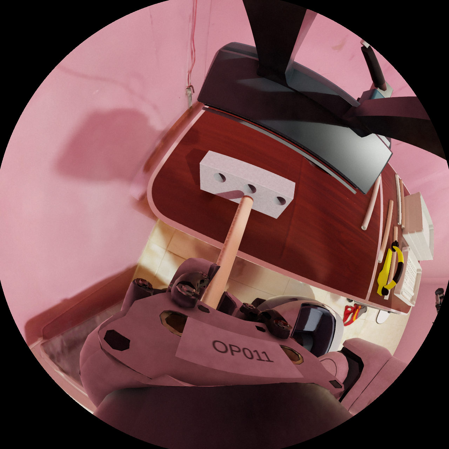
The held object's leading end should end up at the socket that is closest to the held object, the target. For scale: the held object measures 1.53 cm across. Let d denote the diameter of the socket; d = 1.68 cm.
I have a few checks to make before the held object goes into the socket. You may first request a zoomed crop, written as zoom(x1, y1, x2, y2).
zoom(200, 160, 300, 260)
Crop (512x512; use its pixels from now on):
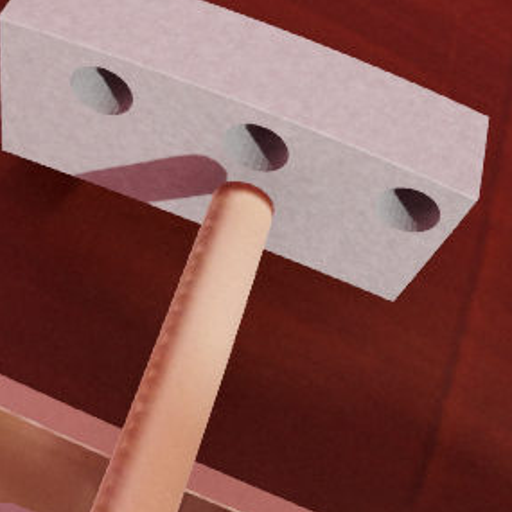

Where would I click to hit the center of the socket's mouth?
[255, 148]

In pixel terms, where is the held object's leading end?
[243, 204]

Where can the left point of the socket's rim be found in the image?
[223, 136]

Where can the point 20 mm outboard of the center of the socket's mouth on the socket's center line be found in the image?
[232, 209]

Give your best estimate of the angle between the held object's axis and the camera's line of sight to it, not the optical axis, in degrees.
48

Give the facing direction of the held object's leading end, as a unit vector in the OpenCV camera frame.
[0.33, -0.79, 0.52]

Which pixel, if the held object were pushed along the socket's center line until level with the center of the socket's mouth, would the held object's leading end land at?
[258, 162]

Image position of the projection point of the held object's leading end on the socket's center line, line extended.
[239, 190]

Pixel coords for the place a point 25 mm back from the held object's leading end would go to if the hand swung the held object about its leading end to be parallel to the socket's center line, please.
[211, 288]

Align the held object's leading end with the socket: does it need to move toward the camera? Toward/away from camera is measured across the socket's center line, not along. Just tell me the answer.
yes

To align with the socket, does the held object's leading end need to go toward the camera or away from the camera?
toward

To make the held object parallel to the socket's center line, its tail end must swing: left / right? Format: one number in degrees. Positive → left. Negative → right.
1

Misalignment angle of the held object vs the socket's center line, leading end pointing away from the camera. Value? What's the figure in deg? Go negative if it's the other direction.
6

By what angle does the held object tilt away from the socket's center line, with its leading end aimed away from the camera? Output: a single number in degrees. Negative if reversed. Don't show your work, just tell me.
6

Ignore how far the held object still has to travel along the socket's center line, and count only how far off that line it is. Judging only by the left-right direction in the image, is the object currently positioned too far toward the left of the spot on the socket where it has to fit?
No
